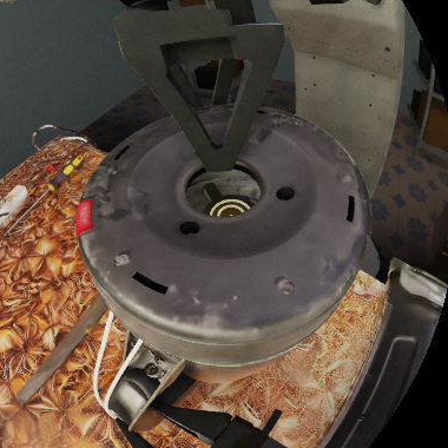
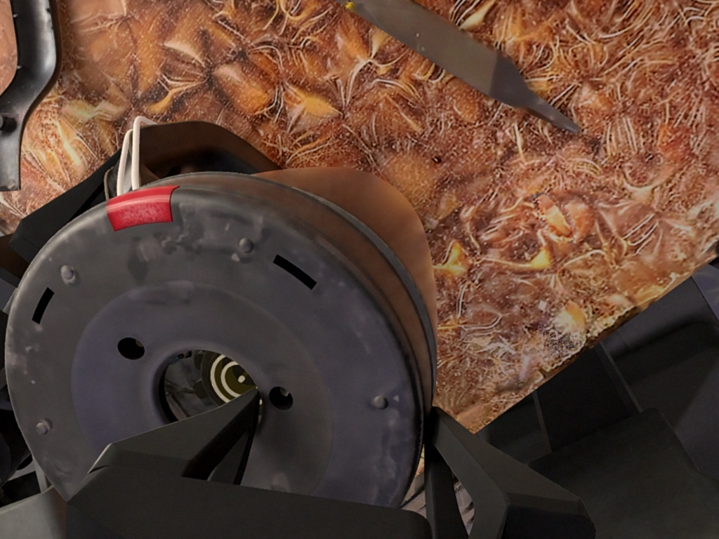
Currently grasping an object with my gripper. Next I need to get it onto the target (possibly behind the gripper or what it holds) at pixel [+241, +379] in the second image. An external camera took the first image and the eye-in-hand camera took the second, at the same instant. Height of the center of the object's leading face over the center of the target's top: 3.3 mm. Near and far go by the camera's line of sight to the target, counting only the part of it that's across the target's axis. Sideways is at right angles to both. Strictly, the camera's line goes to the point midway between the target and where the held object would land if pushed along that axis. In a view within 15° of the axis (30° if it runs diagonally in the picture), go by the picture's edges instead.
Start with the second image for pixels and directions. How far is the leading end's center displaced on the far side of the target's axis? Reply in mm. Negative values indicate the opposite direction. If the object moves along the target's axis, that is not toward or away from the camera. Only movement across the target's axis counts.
-2.6
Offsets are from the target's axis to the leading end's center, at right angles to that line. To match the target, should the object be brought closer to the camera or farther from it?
Farther
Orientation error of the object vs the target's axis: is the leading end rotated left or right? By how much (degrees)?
Left, 0.1°
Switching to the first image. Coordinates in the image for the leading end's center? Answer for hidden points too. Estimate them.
(224, 216)
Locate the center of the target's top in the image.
(231, 216)
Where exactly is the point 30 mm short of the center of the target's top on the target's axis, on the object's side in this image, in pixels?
(230, 174)
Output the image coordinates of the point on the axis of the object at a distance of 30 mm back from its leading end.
(222, 172)
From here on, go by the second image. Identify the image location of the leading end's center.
(233, 372)
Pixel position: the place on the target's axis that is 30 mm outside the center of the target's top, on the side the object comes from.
(207, 421)
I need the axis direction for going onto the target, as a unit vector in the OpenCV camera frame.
[0.18, -0.29, 0.94]
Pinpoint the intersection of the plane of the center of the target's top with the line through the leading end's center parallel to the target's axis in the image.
(236, 368)
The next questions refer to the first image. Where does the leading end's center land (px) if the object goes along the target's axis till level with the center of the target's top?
(224, 220)
